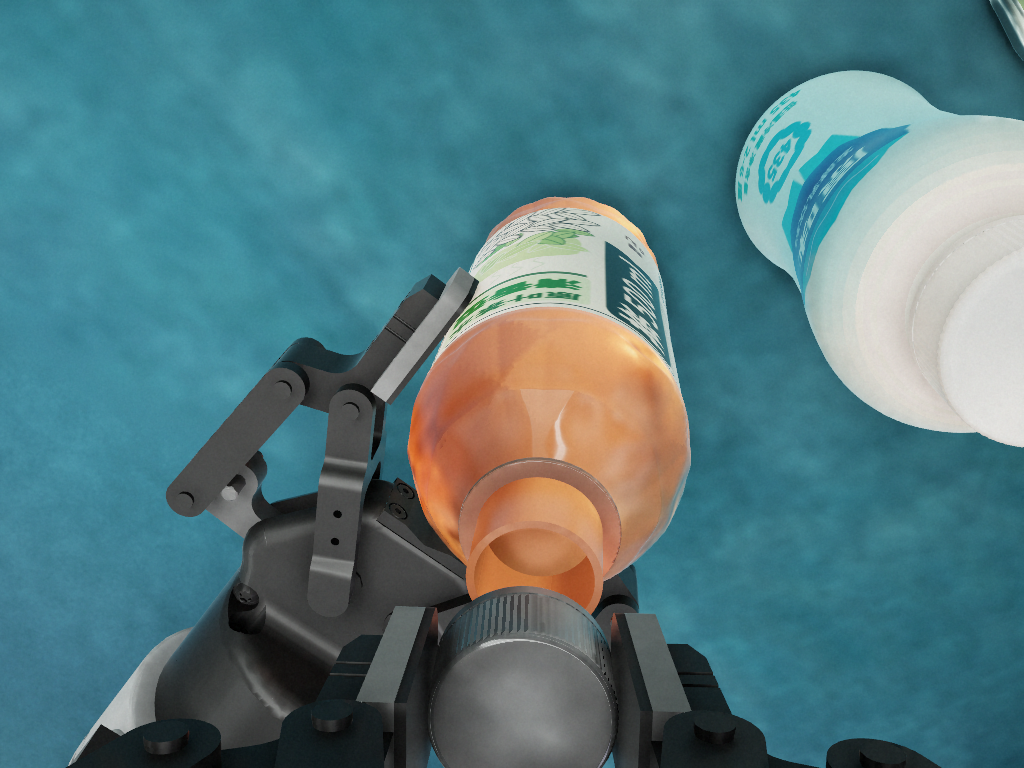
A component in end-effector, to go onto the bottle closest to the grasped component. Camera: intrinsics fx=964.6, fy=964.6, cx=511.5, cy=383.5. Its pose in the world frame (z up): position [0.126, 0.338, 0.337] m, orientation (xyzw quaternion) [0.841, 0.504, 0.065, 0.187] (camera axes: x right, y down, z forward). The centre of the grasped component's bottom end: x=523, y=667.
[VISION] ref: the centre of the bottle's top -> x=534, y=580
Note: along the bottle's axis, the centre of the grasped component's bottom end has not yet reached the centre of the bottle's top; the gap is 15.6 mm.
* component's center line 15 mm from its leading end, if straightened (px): x=517, y=730

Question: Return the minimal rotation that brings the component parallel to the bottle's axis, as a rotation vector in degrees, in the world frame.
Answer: [8, 8, 0]
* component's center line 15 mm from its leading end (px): x=522, y=715

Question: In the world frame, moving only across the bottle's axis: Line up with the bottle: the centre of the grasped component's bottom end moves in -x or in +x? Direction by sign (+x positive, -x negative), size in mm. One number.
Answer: -5.7
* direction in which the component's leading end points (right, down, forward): [0.02, -0.21, 0.98]

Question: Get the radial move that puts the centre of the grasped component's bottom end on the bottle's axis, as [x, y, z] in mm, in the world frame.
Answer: [-5.7, 4.1, 0.0]

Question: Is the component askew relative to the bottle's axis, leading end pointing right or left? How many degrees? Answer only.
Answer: left, 2°

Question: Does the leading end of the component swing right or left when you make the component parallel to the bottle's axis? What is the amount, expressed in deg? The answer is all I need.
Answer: right, 2°
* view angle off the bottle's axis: 34°

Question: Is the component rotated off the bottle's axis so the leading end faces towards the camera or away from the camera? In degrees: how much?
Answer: away, 11°
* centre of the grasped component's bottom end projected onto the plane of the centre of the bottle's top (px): x=529, y=612

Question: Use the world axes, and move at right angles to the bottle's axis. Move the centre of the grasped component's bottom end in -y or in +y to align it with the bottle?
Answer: +y

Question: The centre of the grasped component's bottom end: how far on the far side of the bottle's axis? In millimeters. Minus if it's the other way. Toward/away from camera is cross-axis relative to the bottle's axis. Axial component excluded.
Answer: 7.0

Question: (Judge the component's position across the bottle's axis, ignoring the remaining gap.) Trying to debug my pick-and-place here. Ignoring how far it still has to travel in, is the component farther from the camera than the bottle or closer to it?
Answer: Farther
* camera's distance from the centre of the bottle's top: 17.9 cm
